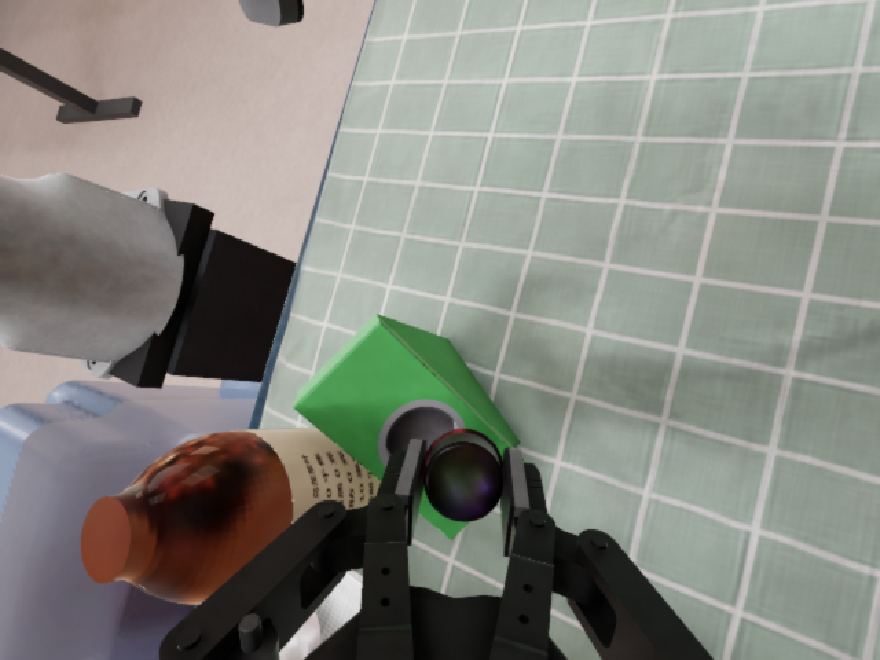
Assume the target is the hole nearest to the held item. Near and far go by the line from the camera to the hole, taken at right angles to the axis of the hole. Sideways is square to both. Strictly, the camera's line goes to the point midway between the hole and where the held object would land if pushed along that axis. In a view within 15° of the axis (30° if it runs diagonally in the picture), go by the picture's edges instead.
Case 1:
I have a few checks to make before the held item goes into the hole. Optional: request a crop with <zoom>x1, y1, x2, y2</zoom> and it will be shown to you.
<zoom>340, 350, 550, 560</zoom>
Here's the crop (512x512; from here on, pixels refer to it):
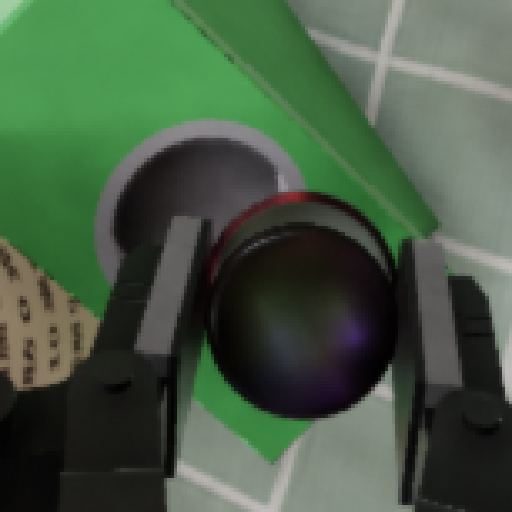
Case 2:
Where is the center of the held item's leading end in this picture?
(301, 287)
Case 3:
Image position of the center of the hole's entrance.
(204, 225)
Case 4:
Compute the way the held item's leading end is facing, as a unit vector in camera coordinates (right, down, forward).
[0.05, 0.02, 1.00]
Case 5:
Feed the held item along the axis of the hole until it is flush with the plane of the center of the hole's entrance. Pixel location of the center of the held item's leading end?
(267, 223)
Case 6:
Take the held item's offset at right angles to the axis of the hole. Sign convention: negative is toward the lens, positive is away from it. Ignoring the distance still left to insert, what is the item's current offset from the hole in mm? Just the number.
6
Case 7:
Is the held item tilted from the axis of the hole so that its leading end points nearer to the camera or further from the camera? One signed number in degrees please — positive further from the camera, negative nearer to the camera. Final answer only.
16.7
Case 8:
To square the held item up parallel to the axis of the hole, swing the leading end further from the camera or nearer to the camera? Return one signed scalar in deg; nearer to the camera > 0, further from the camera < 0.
16.7
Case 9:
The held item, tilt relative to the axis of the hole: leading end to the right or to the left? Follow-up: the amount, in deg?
8.3° right
